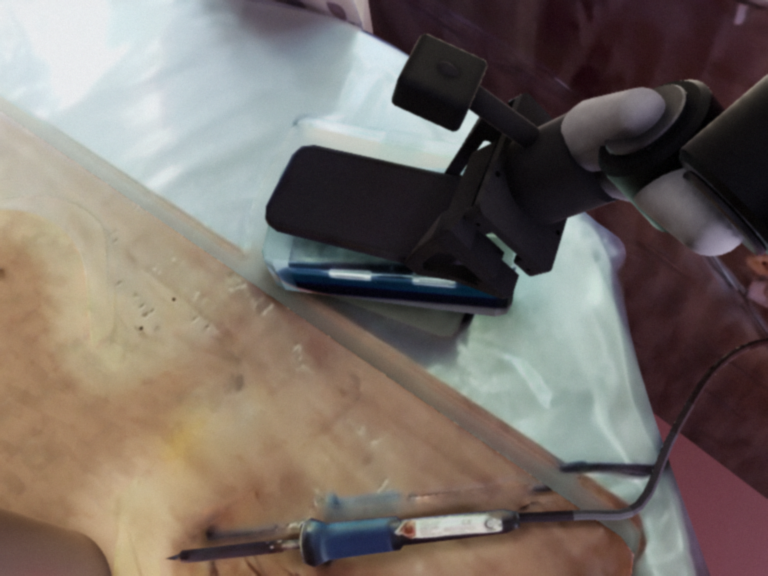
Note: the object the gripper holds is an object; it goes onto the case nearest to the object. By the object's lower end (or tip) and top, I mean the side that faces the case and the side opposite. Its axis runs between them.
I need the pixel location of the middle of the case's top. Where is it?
(392, 220)
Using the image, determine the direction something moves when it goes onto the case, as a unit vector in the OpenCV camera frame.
[0.11, 0.46, 0.88]
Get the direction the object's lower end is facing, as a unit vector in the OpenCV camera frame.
[0.13, 0.46, 0.88]
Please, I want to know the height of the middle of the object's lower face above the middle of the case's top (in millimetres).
29
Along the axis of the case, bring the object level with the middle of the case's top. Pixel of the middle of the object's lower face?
(381, 229)
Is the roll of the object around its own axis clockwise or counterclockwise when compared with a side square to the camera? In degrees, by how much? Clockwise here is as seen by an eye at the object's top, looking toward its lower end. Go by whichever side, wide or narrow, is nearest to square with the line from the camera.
33° clockwise
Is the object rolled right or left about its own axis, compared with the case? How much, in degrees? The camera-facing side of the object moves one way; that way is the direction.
13° left
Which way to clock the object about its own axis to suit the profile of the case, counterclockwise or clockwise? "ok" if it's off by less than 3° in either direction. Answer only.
Counterclockwise
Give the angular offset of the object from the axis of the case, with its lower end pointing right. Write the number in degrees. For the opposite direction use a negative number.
2
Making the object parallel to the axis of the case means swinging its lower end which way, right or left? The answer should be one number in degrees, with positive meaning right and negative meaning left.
-2
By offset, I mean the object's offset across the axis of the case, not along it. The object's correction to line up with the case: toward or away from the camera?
Away
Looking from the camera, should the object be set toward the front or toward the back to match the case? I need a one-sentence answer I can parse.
It should be set toward the back.
